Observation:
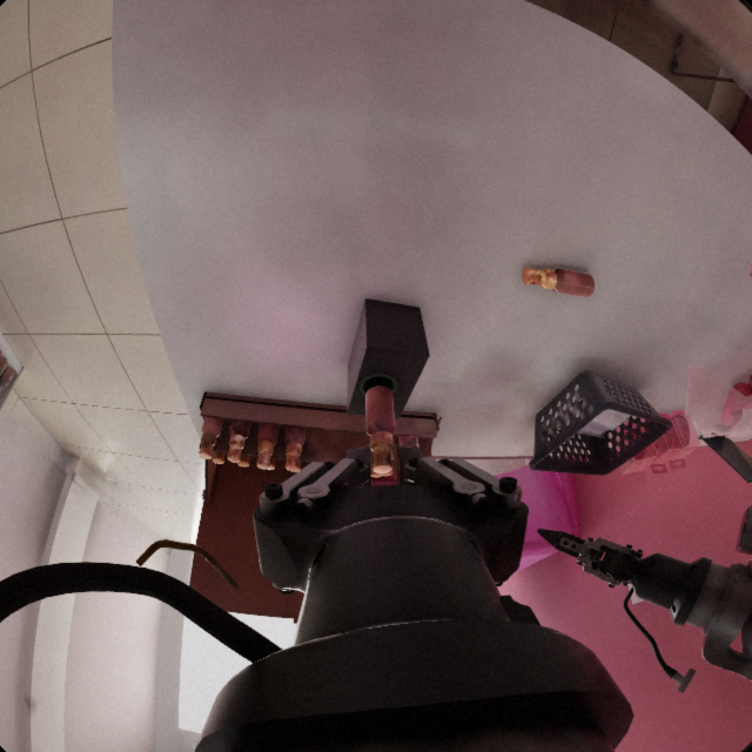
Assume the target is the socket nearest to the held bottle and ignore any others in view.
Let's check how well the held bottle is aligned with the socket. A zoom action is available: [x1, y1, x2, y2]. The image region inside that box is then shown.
[300, 360, 440, 500]
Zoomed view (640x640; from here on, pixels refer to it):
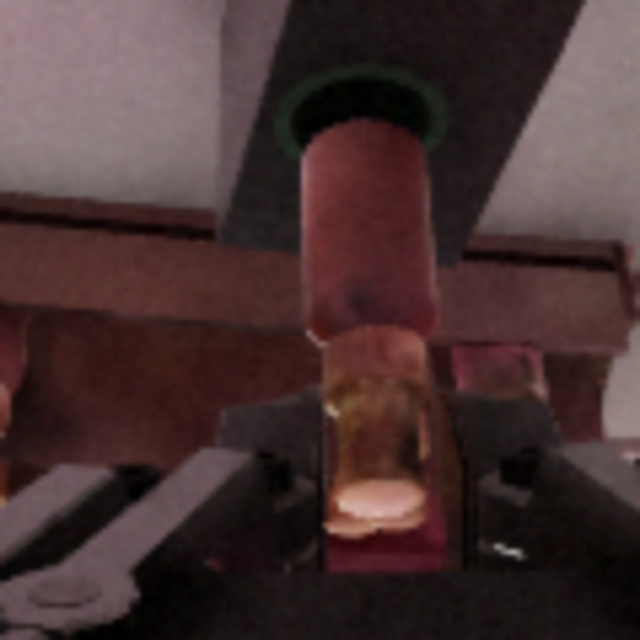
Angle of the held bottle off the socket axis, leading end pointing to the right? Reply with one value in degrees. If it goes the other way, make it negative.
0
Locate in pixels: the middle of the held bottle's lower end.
(363, 152)
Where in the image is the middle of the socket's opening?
(361, 123)
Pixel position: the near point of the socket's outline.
(358, 76)
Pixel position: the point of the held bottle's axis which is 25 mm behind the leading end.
(371, 291)
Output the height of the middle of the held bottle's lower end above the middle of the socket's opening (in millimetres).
7
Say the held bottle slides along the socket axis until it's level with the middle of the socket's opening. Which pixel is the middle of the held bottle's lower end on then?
(361, 115)
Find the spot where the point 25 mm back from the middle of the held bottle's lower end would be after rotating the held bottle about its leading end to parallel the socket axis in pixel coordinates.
(371, 287)
